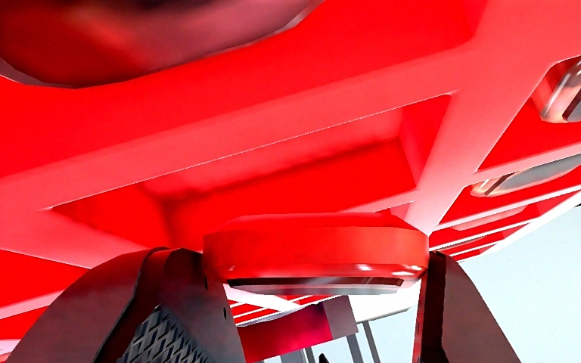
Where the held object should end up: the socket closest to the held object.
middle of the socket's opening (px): [278, 197]
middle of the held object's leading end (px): [319, 231]
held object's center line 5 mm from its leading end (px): [319, 262]
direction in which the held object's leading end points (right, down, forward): [0.00, -0.97, 0.23]
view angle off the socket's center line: 76.0°
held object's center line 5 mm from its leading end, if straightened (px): [328, 260]
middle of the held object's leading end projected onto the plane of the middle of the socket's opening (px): [307, 190]

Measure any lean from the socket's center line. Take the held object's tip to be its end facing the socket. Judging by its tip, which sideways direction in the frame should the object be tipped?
Left

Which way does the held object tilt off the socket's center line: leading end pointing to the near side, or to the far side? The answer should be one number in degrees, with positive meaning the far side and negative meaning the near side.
-1.3
